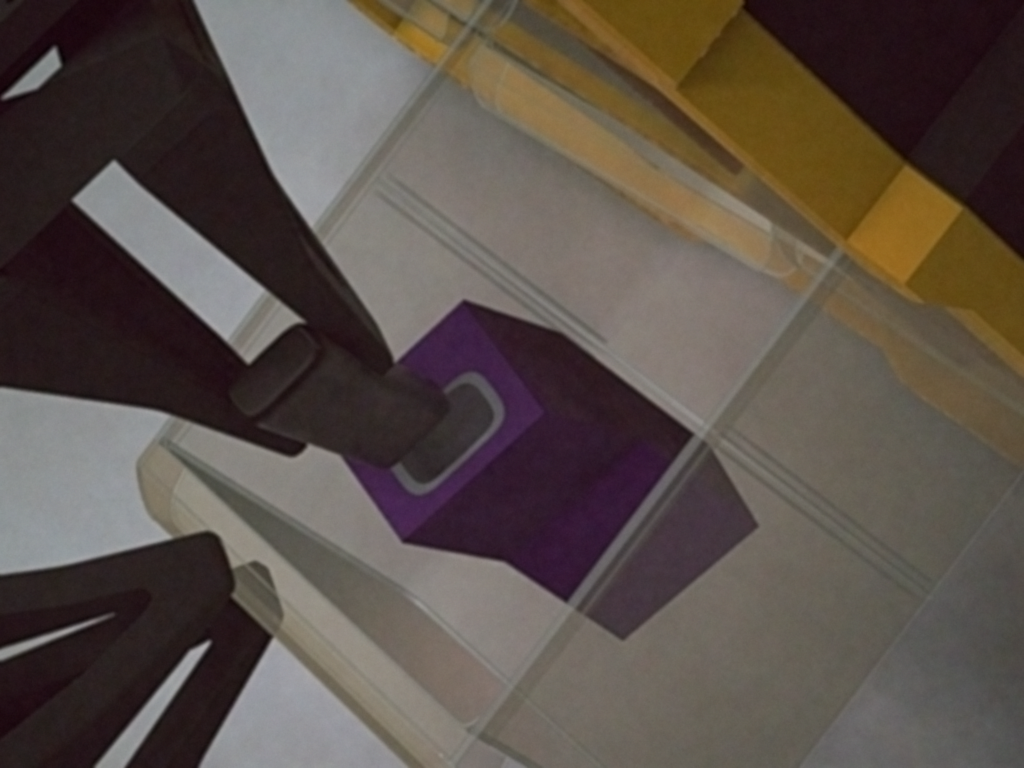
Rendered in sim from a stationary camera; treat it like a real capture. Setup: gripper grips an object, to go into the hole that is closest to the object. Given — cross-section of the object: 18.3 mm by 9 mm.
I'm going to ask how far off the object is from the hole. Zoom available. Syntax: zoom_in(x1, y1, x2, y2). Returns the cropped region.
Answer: zoom_in(70, 280, 520, 730)
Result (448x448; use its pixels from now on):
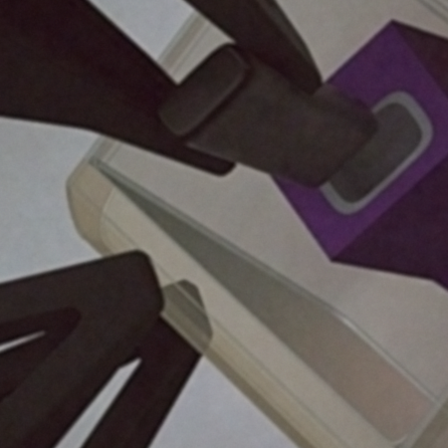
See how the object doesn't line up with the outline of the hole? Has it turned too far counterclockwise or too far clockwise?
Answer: counterclockwise
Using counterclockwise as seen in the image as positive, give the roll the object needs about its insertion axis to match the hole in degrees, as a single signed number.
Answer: -2
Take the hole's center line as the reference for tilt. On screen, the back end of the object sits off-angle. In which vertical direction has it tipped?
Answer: Up
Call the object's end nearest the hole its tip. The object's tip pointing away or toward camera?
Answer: away
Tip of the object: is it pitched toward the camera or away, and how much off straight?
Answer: Away, 4°
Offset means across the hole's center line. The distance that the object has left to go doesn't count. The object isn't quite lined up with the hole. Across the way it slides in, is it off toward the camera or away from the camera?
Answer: away
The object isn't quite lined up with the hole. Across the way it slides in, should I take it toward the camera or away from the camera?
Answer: toward
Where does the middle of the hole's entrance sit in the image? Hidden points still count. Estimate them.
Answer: (373, 152)
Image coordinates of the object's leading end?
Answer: (337, 145)
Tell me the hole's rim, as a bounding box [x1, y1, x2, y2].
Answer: [325, 102, 422, 203]
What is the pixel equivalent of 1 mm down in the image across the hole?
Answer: 5.6
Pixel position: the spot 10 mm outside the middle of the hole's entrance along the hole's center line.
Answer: (348, 146)
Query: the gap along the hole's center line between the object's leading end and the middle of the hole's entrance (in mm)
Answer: 6 mm
